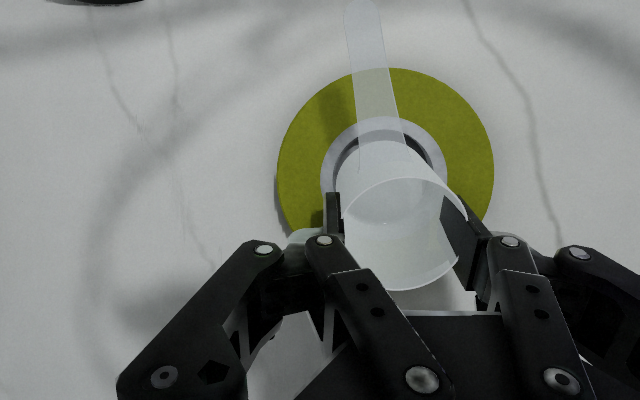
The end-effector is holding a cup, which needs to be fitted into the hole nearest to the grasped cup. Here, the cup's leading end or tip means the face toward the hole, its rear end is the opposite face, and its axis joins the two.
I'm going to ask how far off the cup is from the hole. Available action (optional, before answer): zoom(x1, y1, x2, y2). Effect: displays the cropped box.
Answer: zoom(310, 90, 480, 260)
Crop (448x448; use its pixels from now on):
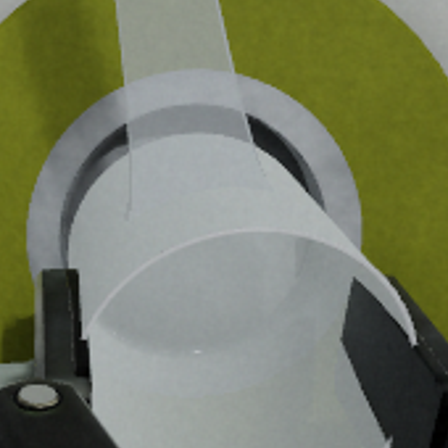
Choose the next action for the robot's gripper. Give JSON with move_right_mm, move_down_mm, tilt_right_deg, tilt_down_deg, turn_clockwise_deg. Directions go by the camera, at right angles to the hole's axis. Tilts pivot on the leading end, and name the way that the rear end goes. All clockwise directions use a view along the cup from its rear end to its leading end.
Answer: {"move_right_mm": 1.0, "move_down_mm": -0.4, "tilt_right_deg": -5, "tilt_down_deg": -13, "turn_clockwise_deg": 0}
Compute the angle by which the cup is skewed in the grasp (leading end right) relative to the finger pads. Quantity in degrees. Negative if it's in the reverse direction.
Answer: 0
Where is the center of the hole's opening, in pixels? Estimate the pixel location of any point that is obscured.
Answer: [192, 238]
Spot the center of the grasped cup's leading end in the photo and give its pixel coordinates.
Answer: [189, 248]
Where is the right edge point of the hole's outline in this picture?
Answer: [327, 240]
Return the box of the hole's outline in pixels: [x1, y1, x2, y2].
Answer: [59, 104, 327, 366]
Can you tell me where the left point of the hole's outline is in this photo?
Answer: [59, 236]
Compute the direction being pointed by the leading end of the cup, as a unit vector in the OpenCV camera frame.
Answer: [-0.01, -0.43, 0.90]
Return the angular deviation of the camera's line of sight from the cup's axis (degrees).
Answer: 25°
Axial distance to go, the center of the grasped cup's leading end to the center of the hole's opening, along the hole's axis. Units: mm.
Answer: Unclear from nearly end-on: roughly 0 to 18 mm. A look from the side would settle it.
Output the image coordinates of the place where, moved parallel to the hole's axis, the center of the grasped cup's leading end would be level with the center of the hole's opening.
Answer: [186, 241]
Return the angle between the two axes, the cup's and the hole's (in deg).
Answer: 14°
